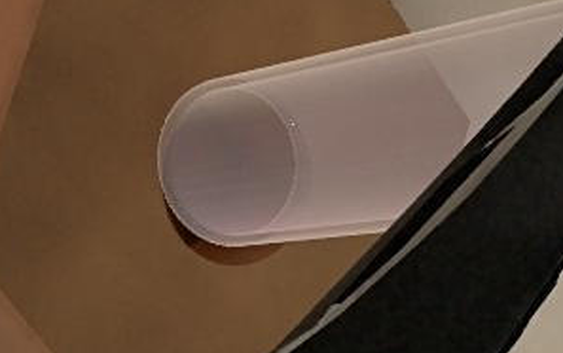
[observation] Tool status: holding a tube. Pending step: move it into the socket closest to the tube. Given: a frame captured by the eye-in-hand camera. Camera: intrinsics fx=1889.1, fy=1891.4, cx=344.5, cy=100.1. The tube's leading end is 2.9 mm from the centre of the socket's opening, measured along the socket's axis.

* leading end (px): (231, 161)
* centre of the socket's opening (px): (238, 178)
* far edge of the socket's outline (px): (311, 182)
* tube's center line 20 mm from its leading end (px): (354, 141)
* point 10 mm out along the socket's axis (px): (298, 182)
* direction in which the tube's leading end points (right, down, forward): [-0.55, 0.11, 0.83]
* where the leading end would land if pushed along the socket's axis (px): (215, 160)
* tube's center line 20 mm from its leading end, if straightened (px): (359, 170)

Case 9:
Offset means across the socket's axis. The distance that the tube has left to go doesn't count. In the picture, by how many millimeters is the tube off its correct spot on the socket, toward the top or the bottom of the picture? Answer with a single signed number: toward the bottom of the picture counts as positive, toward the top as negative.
-1 mm

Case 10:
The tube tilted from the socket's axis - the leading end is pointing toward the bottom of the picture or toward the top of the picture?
down

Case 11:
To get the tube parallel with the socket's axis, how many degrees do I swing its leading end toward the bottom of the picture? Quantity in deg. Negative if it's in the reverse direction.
-7

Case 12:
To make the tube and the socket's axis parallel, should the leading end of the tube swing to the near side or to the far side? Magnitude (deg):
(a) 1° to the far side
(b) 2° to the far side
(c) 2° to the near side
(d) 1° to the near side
c

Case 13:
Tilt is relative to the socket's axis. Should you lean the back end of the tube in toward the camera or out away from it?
away
